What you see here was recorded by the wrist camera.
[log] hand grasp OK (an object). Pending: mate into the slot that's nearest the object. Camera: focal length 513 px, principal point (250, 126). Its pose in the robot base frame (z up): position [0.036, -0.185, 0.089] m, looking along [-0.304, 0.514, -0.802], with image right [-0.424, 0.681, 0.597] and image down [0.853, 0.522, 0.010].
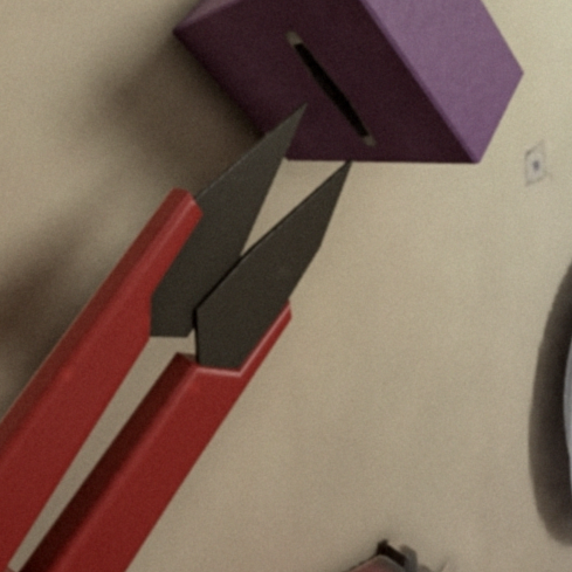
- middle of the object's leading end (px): (330, 130)
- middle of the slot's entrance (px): (333, 92)
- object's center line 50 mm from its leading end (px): (99, 464)
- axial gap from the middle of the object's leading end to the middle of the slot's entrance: 8.1 mm
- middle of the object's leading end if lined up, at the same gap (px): (307, 129)
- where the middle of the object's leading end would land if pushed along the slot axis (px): (355, 92)
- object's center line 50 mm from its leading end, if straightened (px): (103, 466)
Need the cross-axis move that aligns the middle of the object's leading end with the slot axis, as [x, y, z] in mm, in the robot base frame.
[-0.1, -0.3, -4.6]
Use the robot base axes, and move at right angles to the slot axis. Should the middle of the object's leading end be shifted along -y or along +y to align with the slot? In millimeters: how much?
-y, 0.3 mm
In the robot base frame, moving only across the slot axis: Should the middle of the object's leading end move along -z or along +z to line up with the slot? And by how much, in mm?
-z, 4.6 mm
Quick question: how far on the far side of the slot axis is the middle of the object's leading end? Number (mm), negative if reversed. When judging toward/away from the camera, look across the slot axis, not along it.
-3.5
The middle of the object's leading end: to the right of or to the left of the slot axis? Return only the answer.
right
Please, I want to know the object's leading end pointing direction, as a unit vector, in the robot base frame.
[-0.98, 0.22, 0.00]
